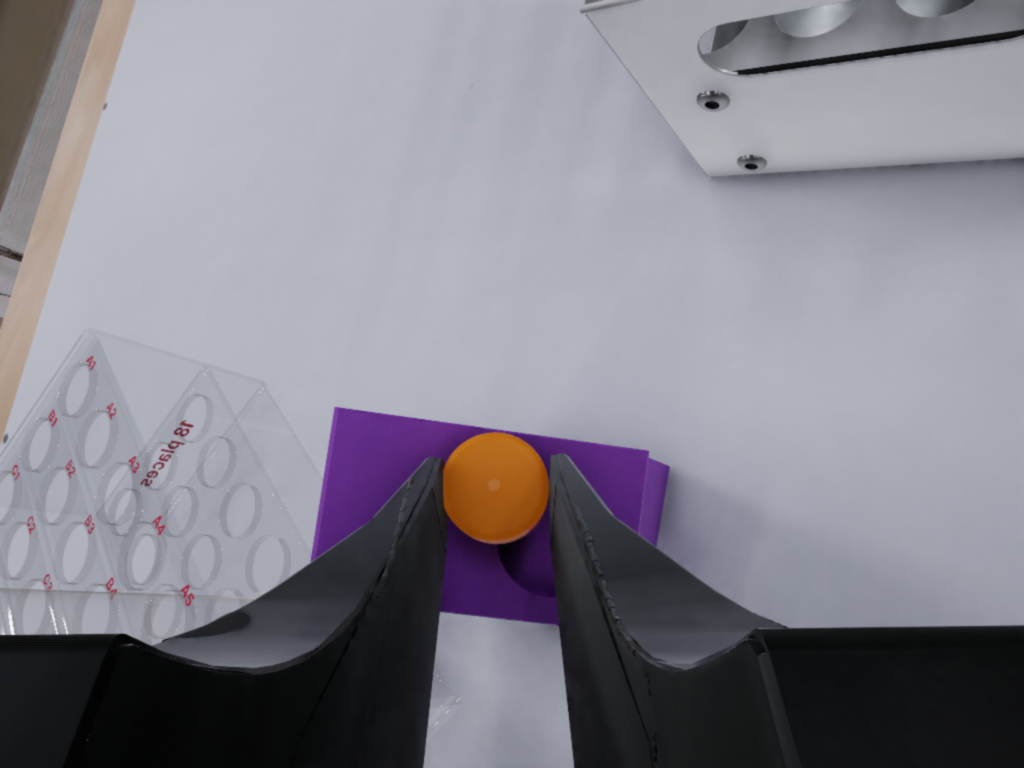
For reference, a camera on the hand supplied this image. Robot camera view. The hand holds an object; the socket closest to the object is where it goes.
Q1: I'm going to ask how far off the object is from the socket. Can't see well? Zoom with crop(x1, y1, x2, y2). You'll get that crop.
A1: crop(310, 290, 700, 680)
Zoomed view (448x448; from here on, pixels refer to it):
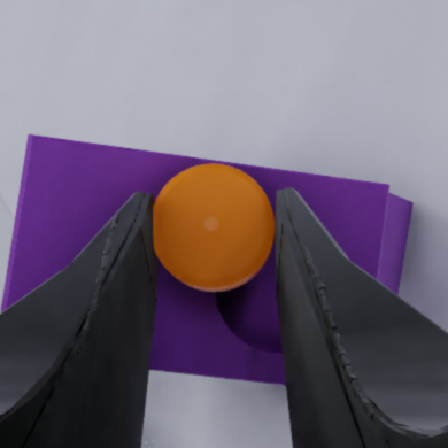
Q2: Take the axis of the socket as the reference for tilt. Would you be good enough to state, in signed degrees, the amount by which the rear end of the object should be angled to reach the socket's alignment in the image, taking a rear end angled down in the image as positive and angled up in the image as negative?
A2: +11°
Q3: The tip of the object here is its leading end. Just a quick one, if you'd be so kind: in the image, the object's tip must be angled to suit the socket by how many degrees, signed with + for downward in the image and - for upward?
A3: -11°
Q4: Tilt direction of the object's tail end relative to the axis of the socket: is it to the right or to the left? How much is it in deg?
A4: Left, 8°
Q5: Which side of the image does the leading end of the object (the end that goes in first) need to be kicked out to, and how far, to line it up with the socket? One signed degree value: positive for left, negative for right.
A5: 8°
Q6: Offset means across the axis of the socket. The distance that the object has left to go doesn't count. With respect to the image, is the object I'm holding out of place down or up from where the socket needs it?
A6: up
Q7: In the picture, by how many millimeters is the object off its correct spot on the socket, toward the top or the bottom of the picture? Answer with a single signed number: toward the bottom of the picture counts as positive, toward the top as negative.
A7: -10.3 mm
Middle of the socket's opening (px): (280, 286)
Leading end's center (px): (214, 231)
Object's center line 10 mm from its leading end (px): (211, 224)
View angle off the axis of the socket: 12°
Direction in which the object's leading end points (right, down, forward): [0.03, 0.25, 0.97]
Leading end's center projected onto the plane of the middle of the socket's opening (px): (213, 230)
